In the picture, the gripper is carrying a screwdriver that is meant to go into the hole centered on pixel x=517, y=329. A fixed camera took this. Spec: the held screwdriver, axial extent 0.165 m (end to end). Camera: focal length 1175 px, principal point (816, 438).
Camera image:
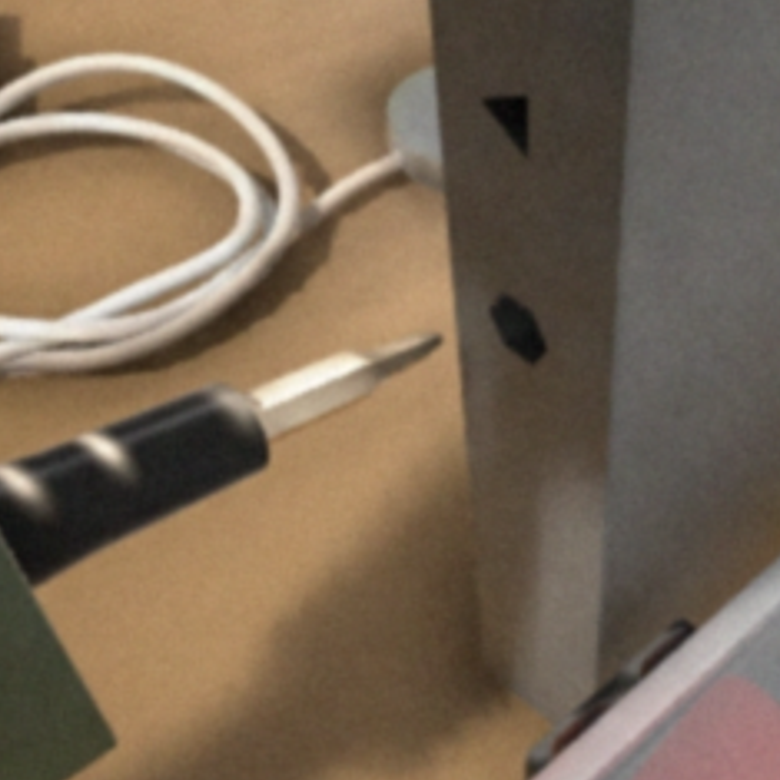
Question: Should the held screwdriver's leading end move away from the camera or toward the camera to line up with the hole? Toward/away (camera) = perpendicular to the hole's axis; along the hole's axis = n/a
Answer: toward

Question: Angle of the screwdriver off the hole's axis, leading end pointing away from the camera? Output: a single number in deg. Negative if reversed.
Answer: 9

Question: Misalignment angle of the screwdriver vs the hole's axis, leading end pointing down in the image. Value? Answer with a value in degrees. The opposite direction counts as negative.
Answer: 7

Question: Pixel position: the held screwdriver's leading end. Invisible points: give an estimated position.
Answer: (439, 338)

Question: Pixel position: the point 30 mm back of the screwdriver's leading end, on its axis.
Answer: (74, 500)

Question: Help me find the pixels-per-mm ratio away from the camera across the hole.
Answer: 6.2

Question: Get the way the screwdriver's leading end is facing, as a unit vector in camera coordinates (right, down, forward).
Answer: [0.54, -0.41, 0.73]

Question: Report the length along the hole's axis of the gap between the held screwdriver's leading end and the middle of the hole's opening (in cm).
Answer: 0.3 cm

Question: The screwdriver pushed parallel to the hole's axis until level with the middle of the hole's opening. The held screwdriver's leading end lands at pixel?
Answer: (464, 322)
